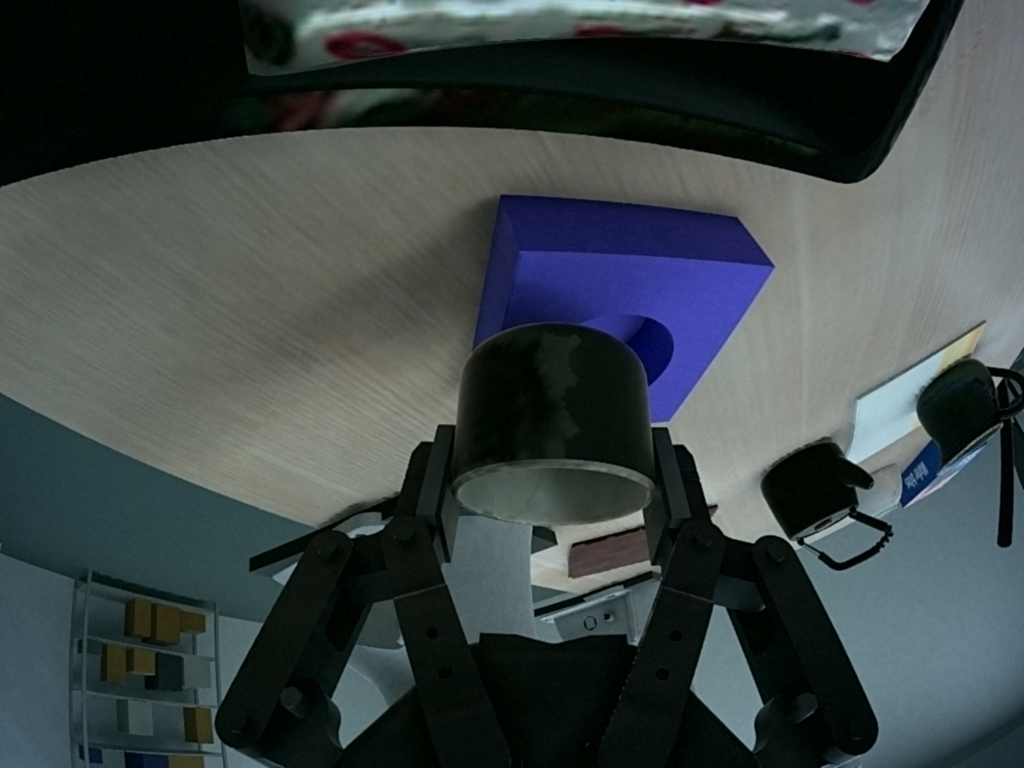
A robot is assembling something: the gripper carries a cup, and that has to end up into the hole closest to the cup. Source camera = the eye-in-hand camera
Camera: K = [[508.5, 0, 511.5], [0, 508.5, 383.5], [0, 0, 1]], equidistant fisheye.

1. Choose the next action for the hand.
Swing the cup's rear end 14 degrees right, pivoting on its leading end. Shift the cup 15.0 mm right and 31.6 mm away from the camera. Then push it straight in.
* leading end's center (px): [553, 367]
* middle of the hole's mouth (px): [599, 369]
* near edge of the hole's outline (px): [585, 320]
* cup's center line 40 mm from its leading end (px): [552, 488]
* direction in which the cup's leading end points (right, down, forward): [0.04, -0.86, 0.51]
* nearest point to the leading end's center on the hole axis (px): [611, 400]
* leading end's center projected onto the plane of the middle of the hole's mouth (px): [542, 334]
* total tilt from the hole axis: 14 degrees
